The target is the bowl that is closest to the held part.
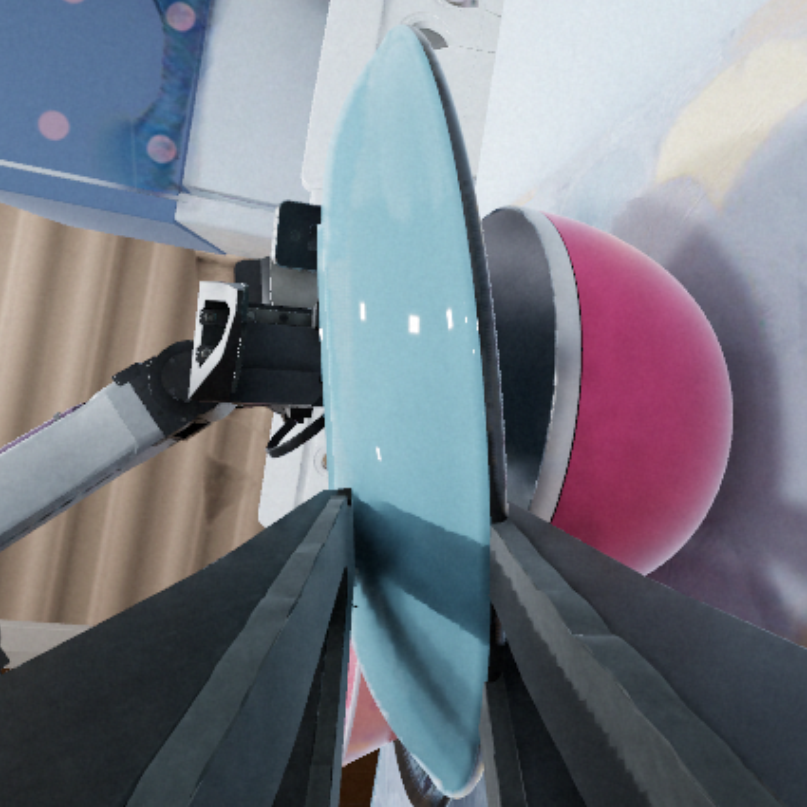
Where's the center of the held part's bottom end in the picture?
(397, 387)

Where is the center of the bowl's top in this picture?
(458, 393)

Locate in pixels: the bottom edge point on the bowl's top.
(430, 582)

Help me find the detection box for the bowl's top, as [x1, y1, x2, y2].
[410, 204, 558, 603]

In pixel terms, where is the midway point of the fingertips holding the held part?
(406, 520)

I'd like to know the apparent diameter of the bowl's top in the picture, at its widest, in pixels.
401

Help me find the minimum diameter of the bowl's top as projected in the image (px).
136

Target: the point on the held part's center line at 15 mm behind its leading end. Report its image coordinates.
(348, 390)

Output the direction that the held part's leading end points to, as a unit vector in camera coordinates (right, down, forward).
[0.99, -0.05, 0.12]

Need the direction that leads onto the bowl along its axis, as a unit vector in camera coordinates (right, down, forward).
[0.97, 0.16, 0.15]

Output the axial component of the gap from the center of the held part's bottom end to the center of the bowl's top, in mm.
22.3

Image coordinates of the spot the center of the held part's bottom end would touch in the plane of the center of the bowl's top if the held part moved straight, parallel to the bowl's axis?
(467, 398)

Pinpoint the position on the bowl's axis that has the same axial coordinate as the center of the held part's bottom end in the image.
(392, 383)

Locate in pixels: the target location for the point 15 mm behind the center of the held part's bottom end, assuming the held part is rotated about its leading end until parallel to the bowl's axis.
(348, 379)

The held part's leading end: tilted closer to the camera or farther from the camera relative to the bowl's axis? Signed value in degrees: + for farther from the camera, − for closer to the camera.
-3

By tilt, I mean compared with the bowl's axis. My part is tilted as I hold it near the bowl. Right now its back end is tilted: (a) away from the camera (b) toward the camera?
a

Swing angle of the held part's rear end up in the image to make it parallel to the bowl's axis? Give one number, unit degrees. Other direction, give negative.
+12

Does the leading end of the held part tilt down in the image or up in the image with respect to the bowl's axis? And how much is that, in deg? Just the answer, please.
12° up

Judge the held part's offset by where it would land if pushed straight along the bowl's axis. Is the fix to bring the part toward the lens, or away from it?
Away from the lens, 9.2 mm.

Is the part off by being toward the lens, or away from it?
Toward the lens, 9.2 mm.

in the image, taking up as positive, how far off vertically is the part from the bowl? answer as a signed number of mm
-1.0 mm
